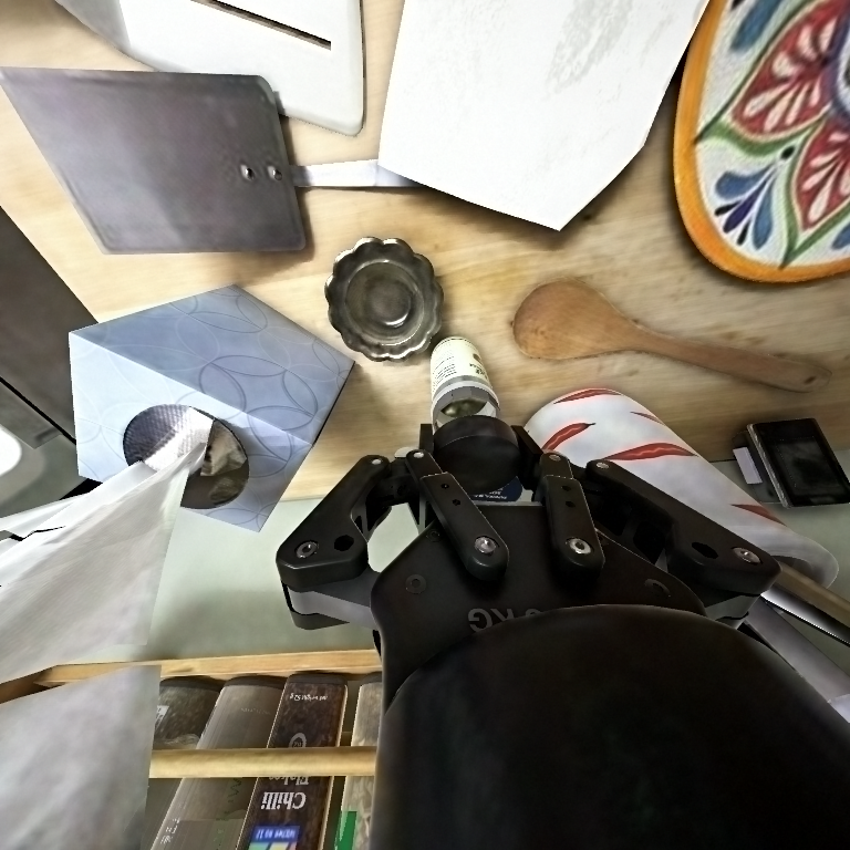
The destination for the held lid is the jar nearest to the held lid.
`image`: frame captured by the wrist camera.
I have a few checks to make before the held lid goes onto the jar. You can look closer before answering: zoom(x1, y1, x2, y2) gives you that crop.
zoom(390, 340, 550, 500)
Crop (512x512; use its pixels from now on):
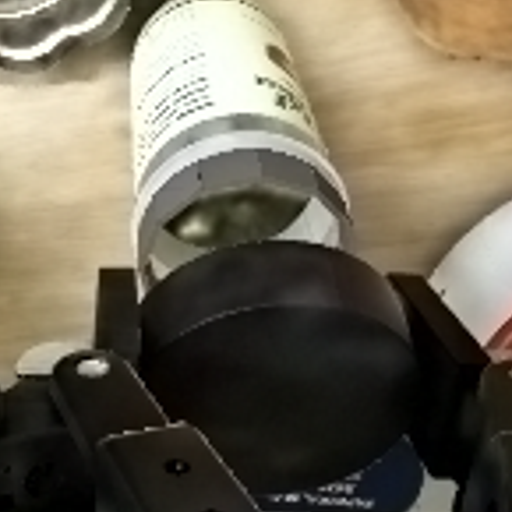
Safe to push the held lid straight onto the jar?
No. Tilt the held lid's back end 4 degrees toward the camera, pivoting on its leading end. Then slide it straight on.
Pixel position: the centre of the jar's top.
(248, 271)
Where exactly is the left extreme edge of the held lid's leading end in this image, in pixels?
(126, 369)
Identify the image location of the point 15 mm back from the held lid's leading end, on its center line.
(273, 410)
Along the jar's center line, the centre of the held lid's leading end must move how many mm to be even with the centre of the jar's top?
24 mm
